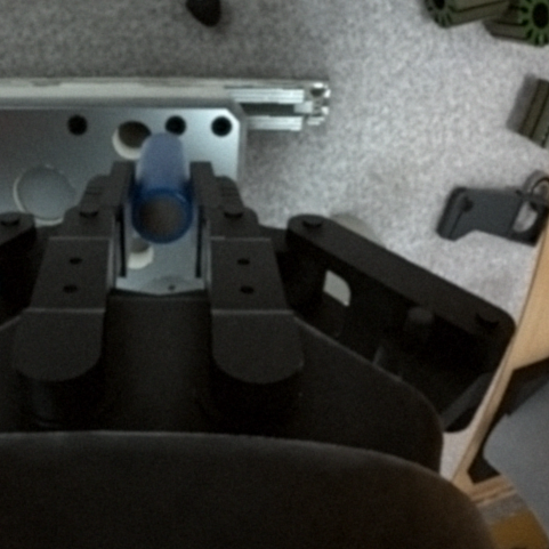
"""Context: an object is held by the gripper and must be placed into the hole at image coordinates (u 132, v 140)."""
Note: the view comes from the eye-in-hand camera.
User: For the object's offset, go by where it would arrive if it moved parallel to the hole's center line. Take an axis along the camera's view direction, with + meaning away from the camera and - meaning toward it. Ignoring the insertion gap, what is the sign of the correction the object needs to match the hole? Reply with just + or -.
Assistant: +
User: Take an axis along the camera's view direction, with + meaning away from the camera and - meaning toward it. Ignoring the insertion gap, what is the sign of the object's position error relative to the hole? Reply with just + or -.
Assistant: -
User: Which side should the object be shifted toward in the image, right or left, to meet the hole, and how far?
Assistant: Left, 13.7 mm
